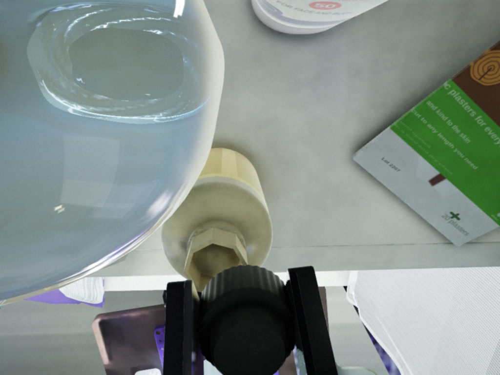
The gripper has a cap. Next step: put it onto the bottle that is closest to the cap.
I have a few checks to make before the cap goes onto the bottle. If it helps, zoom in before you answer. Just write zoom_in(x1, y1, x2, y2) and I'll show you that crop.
zoom_in(190, 190, 370, 370)
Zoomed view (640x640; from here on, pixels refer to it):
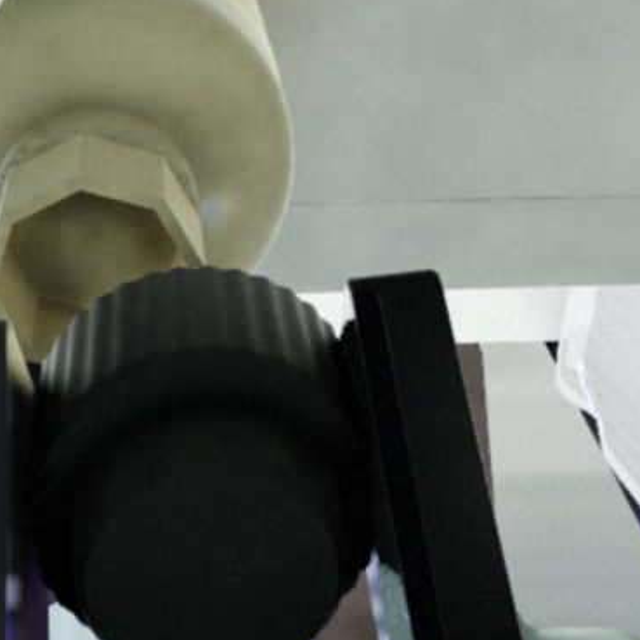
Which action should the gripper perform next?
Move the cap 9 mm left. Then slide it straight on.
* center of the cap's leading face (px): [196, 412]
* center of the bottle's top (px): [90, 280]
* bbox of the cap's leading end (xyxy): [31, 262, 359, 552]
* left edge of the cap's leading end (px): [31, 417]
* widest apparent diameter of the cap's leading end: 328 px
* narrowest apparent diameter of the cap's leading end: 287 px
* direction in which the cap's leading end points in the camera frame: [-0.06, -0.26, 0.96]
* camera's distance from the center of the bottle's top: 13.6 cm
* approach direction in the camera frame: [-0.06, -0.29, 0.95]
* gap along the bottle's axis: 21 mm
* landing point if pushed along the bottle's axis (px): [186, 285]
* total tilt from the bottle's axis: 2 deg
